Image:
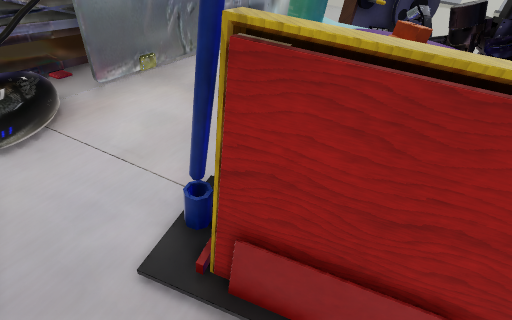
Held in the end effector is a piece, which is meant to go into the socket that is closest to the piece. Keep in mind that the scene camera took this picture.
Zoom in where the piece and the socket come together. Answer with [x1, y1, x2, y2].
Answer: [150, 110, 250, 210]
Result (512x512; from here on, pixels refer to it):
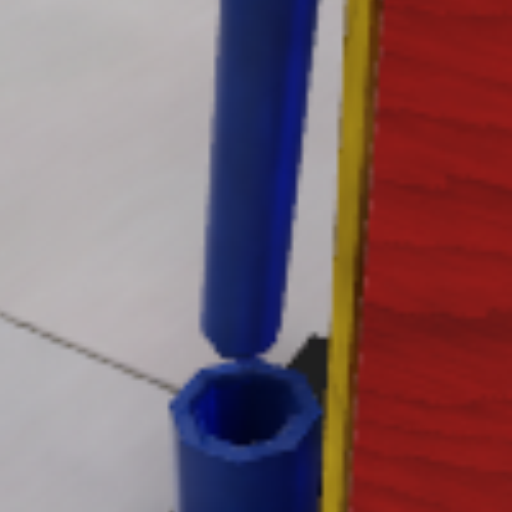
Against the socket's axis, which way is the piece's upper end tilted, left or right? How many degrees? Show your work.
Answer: Leading end at (240, 342)
30 mm back along its center line: (258, 139)
If it were straight, that would be at (238, 128)
The difference has a component of 19.8 px right
At about 9.8 px/mm, that's 19.8 / 9.8 = 2.0 mm
Its upper end leans asin(2.0 / 30) = 4° that way, so its leading end points left
=> 4° right
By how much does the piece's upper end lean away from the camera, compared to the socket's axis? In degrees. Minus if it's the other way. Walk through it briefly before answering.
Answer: Leading end at (240, 342)
30 mm back along its center line: (258, 139)
If it were straight, that would be at (238, 128)
The difference has a component of 10.0 px toward the camera
At about 5.16 px/mm, that's 10.0 / 5.16 = 1.9 mm
Its upper end leans asin(1.9 / 30) = 4° that way, so its leading end points away from the camera
=> -4
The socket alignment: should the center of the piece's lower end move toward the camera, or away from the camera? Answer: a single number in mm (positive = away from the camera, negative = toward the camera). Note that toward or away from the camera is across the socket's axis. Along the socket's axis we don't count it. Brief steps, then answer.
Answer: Leading end at (240, 342), socket at (246, 406)
Gap along the axis ≈ 14.5 mm
Pushed straight in, it lands at (240, 428)
Its miss has a component of 21.7 px toward the camera
Scale that way ≈ 5.59 px/mm
Offset = 21.7 / 5.59 = 3.9 mm
=> 3.9
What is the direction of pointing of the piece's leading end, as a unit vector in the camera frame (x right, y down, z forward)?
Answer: [-0.21, 0.75, 0.63]
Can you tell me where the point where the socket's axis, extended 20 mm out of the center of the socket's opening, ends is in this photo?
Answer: (245, 285)
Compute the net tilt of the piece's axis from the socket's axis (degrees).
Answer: 5
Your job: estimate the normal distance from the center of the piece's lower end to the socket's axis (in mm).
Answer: 3.9
